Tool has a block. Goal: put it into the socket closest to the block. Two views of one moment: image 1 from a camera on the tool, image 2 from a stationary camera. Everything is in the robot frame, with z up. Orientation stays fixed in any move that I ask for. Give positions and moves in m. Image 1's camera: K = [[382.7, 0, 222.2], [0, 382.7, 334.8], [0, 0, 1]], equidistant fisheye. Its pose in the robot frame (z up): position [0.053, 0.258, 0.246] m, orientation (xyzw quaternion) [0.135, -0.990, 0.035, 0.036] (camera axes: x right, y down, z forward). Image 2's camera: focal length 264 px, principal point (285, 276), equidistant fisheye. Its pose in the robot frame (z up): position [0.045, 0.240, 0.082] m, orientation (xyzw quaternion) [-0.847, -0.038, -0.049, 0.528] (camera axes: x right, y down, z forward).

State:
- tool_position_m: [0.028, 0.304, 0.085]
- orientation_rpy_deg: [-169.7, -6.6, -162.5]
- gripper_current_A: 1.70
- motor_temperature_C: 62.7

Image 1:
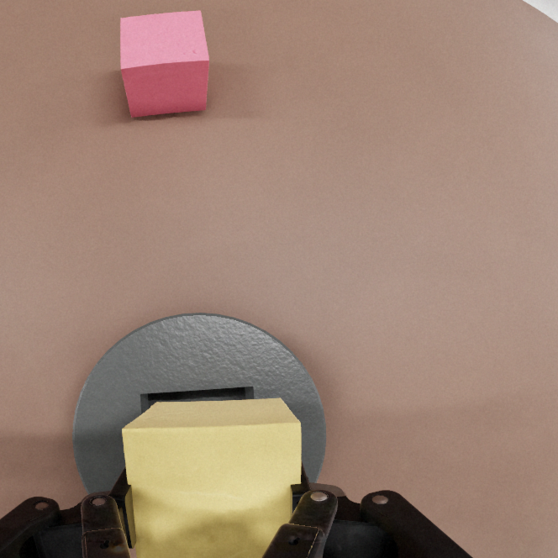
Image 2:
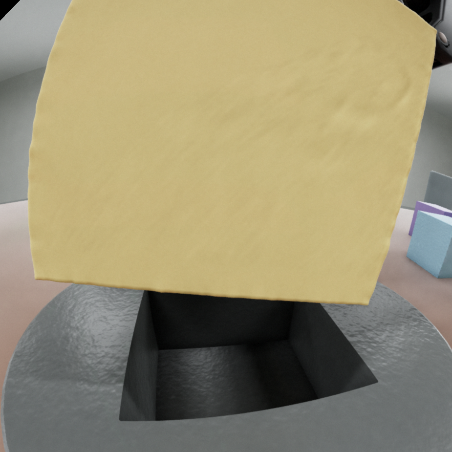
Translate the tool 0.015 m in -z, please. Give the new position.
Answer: [0.028, 0.304, 0.070]

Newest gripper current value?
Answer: 1.70 A

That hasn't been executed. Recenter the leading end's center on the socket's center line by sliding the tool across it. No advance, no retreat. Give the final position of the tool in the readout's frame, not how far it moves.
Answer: [0.037, 0.305, 0.085]
